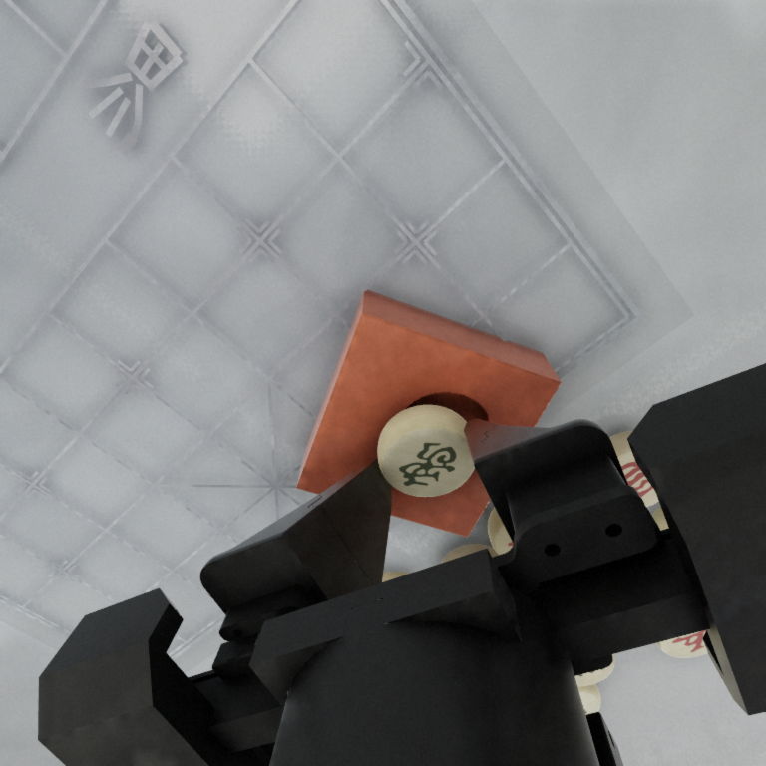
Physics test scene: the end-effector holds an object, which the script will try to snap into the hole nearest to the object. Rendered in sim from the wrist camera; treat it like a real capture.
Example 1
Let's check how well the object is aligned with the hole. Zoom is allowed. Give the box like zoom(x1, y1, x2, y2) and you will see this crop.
zoom(320, 280, 560, 520)
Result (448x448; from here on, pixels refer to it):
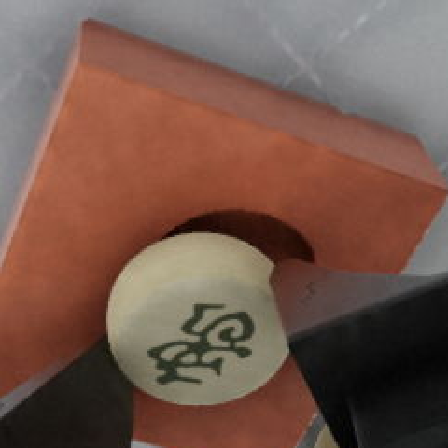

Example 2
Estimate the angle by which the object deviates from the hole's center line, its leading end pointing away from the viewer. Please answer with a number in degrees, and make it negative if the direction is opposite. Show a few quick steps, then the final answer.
If it were straight, the object would be seen about 35° from end-on
It's seen about 41° from end-on
Its back end leans 41 - 35 = 6° away from the viewer, so its leading end points toward the viewer
Final answer: -6

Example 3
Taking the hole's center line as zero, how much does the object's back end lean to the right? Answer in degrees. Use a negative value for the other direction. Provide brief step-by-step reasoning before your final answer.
Leading end at (196, 299)
10 mm back along its center line: (201, 332)
If it were straight, that would be at (200, 328)
The difference has a component of 0.2 px to the right
At about 5.15 px/mm, that's 0.2 / 5.15 = 0.0 mm
Its back end leans asin(0.0 / 10) = 0° that way
Final answer: 0

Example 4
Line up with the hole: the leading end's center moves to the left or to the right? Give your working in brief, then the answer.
Leading end at (196, 299), hole at (229, 289)
Gap along the axis ≈ 2.0 mm
Pushed straight in, it lands at (196, 293)
Its miss has a component of 33.9 px to the left
Scale that way ≈ 4.9 px/mm
Offset = 33.9 / 4.9 = 6.9 mm
Final answer: right

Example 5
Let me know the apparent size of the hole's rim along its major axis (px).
183 px

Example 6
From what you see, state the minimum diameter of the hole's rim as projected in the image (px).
151 px

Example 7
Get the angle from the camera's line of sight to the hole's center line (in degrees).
34 degrees

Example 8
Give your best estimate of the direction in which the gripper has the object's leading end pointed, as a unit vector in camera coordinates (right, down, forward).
[-0.02, -0.56, 0.83]

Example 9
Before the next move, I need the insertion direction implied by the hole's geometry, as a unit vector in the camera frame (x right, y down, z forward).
[0.00, -0.47, 0.88]
